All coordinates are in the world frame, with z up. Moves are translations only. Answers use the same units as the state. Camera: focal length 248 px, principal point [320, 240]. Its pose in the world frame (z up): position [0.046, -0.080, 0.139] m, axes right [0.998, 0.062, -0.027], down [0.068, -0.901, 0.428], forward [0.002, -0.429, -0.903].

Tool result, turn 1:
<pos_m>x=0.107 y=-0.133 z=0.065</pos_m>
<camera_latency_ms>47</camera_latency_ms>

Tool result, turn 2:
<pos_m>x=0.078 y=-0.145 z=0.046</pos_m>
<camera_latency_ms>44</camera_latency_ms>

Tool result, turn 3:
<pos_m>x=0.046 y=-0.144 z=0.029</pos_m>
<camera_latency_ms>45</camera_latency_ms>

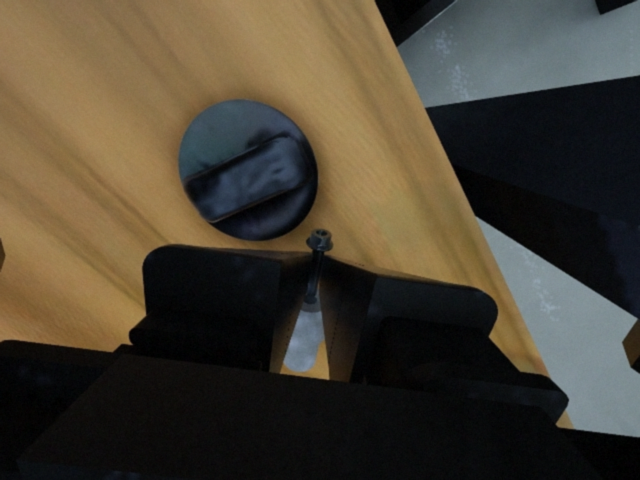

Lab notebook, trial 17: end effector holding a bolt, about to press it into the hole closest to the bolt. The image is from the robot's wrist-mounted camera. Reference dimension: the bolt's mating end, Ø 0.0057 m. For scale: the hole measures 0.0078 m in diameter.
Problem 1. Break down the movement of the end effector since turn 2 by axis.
x=-0.032 y=0.001 z=-0.017
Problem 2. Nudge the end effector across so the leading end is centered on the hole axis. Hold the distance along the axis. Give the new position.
x=0.046 y=-0.144 z=0.031
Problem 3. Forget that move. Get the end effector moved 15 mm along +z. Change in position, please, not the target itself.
x=0.000 y=0.000 z=0.015
